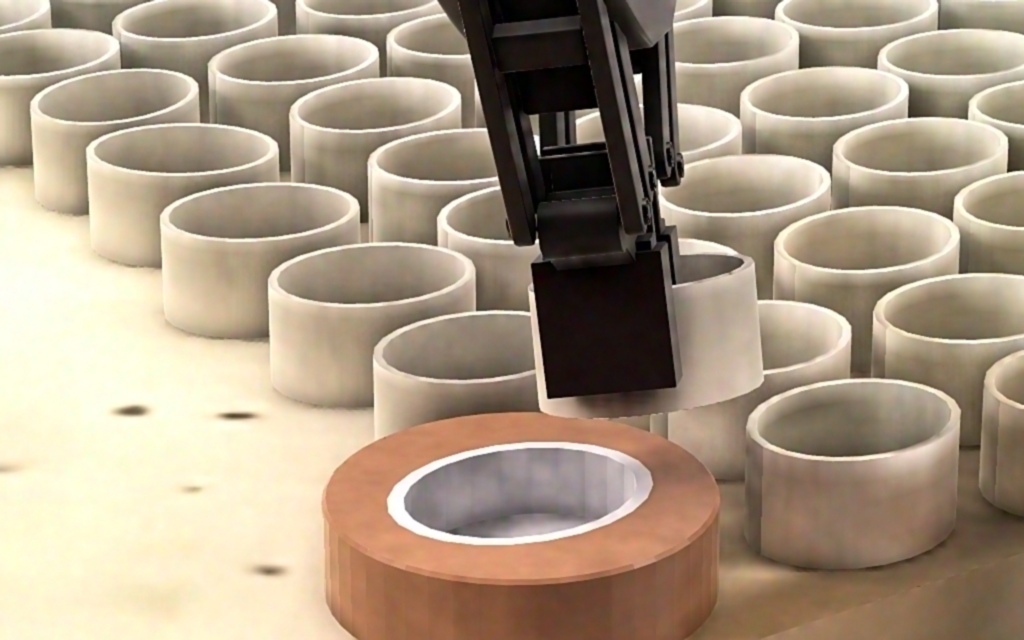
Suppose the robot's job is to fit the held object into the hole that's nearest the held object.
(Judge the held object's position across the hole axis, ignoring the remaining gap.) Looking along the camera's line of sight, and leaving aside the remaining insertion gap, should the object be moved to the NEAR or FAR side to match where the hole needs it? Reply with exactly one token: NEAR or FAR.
NEAR
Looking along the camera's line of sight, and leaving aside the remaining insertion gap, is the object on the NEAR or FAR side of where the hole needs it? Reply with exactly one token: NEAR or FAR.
FAR
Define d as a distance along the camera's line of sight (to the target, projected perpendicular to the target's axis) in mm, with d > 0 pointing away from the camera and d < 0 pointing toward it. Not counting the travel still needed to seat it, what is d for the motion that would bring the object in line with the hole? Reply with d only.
-6.6
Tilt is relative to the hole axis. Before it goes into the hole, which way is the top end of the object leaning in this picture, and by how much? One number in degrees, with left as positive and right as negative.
5.0°
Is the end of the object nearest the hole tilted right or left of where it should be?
right
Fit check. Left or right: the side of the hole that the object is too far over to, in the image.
Right
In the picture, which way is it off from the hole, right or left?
right
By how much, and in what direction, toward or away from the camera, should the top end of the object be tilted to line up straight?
11.8° toward the camera
